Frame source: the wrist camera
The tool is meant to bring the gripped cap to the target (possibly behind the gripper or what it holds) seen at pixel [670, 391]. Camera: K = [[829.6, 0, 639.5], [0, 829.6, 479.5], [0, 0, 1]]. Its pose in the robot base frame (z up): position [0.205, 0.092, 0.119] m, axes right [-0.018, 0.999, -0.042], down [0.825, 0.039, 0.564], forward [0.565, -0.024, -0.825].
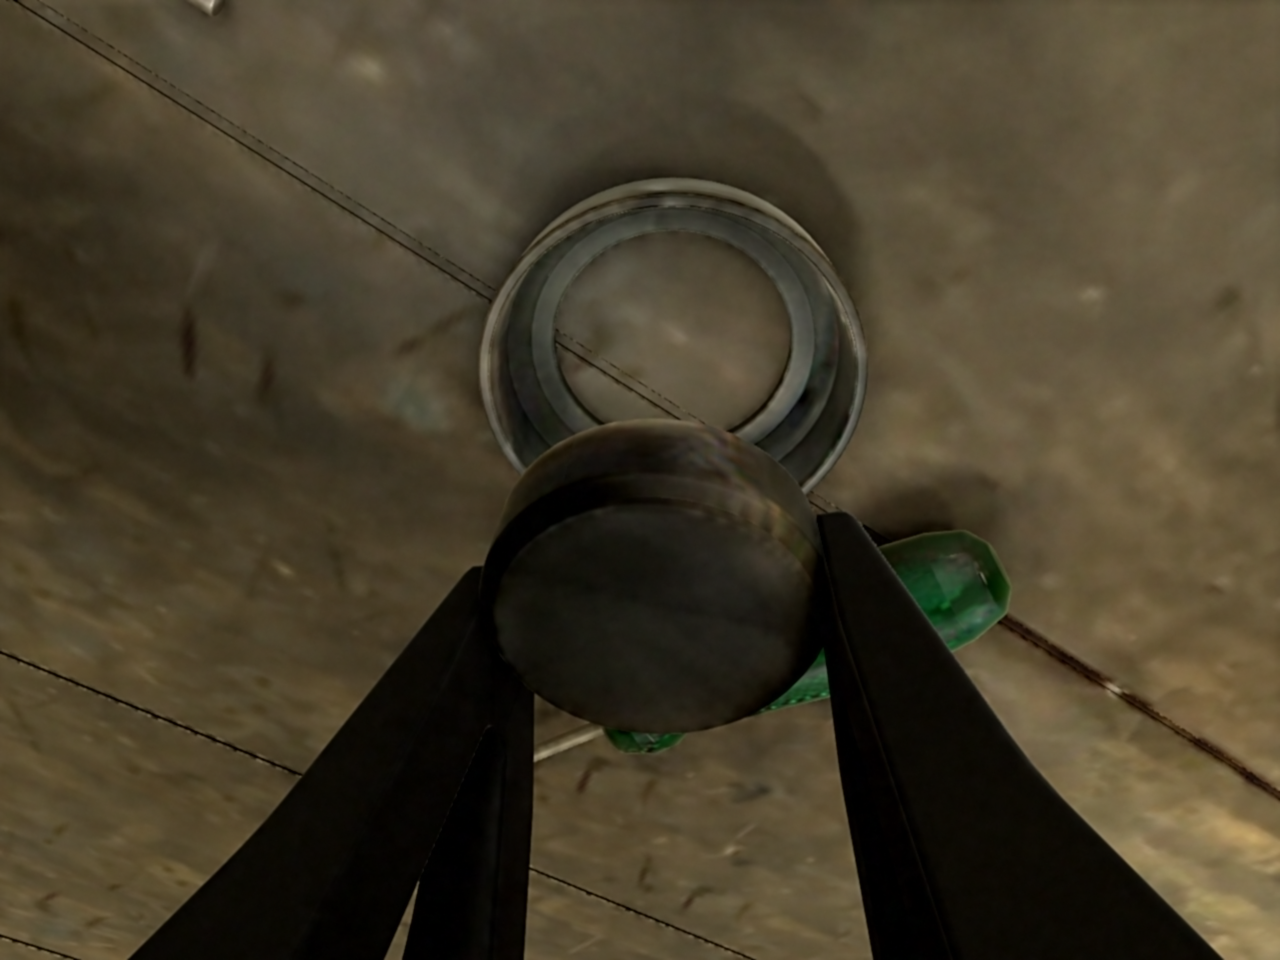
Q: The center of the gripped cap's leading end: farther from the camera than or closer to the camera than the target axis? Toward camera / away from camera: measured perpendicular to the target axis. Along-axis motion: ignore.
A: Closer
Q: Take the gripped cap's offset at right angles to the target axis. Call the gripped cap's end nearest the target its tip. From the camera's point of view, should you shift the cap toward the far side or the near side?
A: The far side
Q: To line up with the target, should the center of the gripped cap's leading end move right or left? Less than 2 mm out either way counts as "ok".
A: ok
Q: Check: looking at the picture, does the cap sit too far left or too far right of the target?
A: Too far left
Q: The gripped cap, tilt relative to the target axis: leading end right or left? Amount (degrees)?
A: 1 degree right
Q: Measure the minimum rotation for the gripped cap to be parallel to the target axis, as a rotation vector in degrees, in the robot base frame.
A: [-1, -1, 0]
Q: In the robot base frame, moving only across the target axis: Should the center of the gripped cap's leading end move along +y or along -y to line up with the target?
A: +y
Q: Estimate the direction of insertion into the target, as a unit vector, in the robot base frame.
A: [0.00, 0.00, -1.00]
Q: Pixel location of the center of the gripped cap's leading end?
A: [657, 551]
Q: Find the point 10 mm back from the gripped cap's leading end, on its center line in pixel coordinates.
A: [653, 623]
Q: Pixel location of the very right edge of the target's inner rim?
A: [855, 396]
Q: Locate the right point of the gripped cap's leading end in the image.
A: [817, 557]
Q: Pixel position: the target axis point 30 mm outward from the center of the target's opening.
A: [668, 499]
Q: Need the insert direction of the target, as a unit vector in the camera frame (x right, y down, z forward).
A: [0.04, -0.56, 0.82]
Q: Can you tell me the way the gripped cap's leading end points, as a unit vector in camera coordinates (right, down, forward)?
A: [0.05, -0.58, 0.81]
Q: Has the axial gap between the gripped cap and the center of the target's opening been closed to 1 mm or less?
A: No
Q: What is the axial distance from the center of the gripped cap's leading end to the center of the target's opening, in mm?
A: 54.9
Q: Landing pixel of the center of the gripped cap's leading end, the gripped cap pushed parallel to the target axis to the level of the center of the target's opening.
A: [666, 325]
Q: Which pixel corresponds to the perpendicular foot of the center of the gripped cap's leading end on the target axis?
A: [665, 634]
